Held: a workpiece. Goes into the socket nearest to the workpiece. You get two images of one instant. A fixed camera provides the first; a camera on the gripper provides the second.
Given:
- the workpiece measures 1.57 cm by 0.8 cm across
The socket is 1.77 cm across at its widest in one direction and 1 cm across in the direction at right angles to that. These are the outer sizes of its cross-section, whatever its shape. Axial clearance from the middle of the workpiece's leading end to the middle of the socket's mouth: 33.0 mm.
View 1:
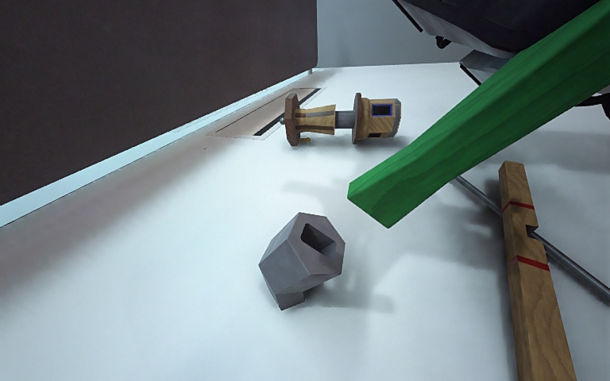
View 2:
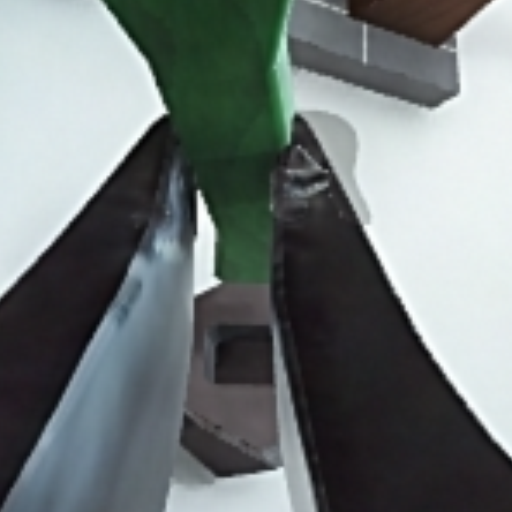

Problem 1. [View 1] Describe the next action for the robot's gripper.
Shift the workpiece 8 mm to the far side. Then guide it straight in.

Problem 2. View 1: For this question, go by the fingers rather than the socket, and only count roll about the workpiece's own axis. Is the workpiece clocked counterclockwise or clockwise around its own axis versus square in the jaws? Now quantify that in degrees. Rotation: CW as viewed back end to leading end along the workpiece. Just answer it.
1° clockwise
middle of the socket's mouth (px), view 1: (319, 241)
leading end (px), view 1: (367, 206)
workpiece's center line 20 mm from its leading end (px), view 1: (433, 158)
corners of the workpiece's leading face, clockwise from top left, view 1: (347, 183), (386, 212), (388, 231), (344, 199)
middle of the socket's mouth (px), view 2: (261, 354)
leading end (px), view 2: (275, 256)
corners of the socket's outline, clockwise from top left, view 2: (205, 323), (318, 325), (319, 386), (203, 383)
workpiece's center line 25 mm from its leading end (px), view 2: (258, 198)
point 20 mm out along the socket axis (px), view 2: (249, 328)
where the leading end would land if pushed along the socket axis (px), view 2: (290, 312)
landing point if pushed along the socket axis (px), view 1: (306, 249)

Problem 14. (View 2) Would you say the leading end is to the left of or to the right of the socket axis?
right

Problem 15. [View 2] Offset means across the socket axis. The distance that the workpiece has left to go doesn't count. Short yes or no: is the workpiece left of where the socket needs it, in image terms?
No
